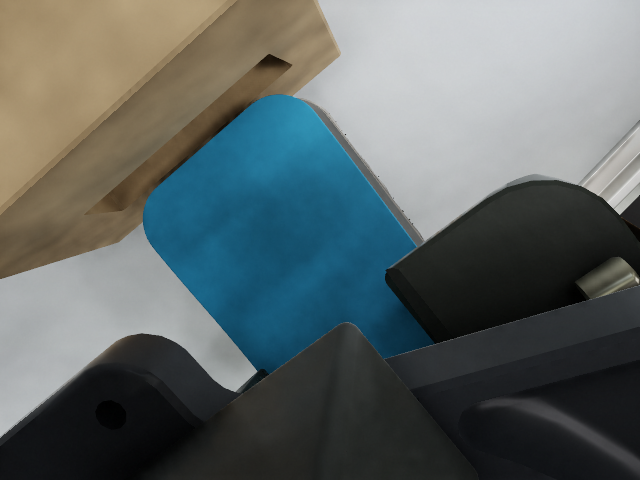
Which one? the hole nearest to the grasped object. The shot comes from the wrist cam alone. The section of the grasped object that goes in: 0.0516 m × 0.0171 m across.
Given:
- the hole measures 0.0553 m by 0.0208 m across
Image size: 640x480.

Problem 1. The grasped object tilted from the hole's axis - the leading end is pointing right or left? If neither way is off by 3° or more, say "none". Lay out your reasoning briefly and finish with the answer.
Leading end at [212, 145]
50 mm back along its center line: [343, 309]
If it were straight, that would be at [342, 310]
The difference has a component of 1.1 px right
At about 4.17 px/mm, that's 1.1 / 4.17 = 0.3 mm
Its tail end leans asin(0.3 / 50) = 0° that way
=> none

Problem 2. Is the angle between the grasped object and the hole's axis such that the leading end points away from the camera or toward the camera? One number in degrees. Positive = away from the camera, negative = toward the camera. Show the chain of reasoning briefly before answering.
If it were straight, the grasped object would be seen about 78° from end-on
It's seen about 78° from end-on
Its tail end leans 78 - 78 = 0°
=> 0

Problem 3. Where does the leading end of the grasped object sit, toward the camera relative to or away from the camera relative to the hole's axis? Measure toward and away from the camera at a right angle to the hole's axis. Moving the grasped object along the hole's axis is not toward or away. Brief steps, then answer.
Leading end at [212, 145], hole at [190, 139]
Gap along the axis ≈ 2.5 mm
Pushed straight in, it lands at [205, 136]
Its miss has a component of 7.7 px away from the camera
Scale that way ≈ 1.04 px/mm
Offset = 7.7 / 1.04 = 7.4 mm
=> Away
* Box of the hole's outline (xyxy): [87, 54, 292, 214]
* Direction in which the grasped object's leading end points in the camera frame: [-0.62, -0.78, -0.03]
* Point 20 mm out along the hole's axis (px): [245, 210]
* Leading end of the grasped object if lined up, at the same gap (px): [197, 148]
